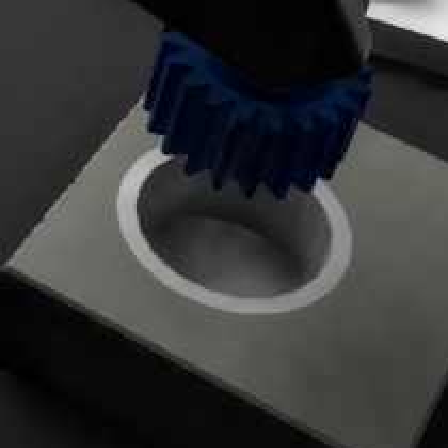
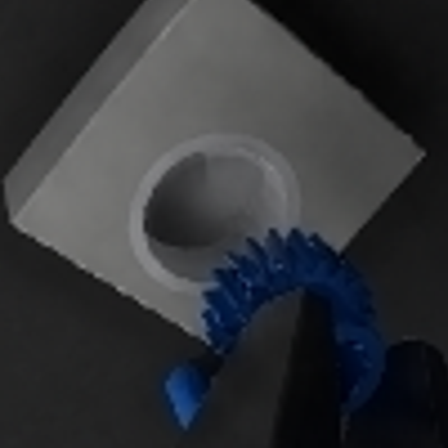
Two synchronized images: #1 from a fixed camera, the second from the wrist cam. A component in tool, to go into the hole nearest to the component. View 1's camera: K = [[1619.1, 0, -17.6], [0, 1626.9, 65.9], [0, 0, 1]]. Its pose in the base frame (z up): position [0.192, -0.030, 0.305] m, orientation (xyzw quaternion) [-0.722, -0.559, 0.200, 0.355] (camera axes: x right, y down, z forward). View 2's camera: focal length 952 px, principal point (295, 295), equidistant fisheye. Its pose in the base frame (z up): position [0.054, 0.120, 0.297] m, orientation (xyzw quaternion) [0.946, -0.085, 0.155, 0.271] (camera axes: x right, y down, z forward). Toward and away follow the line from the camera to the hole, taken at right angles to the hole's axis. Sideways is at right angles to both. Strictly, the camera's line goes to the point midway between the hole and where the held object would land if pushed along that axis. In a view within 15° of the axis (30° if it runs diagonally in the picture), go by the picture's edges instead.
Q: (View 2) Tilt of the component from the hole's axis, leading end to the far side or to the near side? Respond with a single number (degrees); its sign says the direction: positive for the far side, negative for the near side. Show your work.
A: If it were straight, the component would be seen about 36° from end-on
It's seen about 36° from end-on
Its tail end leans 36 - 36 = 0°
Answer: 0
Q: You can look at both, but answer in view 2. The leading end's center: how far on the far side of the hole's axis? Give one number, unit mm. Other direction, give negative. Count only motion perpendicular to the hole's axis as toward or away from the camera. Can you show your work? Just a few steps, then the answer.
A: View 2: leading end at (275, 298), hole at (216, 217)
View 1: leading end at (244, 122), hole at (234, 220)
Let g be the gap along the axis, d the offset away from view 2's camera, and s the offset to the right in view 2
s ≈ 0.7 mm
In view 2 it looks 14.2 mm out along the axis: 0.5 g + 0.87 d = 14.2
In view 1 it looks 10.3 mm out along the axis: 0.71 g - 0.61 d - 0.37 s = 10.3
Solving: g = 19.3 mm, d = 5.2 mm
Answer: 5.2
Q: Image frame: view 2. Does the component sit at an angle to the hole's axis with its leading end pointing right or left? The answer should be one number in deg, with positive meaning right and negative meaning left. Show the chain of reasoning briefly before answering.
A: Leading end at (275, 298)
10 mm back along its center line: (301, 333)
If it were straight, that would be at (299, 334)
The difference has a component of 2.8 px right
At about 7.48 px/mm, that's 2.8 / 7.48 = 0.4 mm
Its tail end leans asin(0.4 / 10) = 2° that way, so its leading end points left
Answer: -2
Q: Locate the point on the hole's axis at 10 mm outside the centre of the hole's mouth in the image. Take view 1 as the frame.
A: (253, 160)
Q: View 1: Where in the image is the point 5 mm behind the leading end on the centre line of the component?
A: (255, 89)
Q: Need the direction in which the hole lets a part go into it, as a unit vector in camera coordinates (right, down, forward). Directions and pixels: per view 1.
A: [-0.11, 0.74, 0.67]
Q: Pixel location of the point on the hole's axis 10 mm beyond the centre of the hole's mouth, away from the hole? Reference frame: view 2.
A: (235, 245)
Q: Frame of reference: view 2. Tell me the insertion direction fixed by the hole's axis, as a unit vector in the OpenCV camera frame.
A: [-0.34, -0.49, 0.80]
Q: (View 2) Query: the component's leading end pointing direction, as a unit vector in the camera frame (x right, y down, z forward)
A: [-0.37, -0.46, 0.81]
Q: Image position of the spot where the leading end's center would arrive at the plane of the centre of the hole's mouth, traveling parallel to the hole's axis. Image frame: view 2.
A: (235, 238)
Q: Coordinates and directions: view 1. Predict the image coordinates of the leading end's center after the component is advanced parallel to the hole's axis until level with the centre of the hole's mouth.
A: (207, 242)
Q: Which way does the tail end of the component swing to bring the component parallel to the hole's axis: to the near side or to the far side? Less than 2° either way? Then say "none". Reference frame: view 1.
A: none
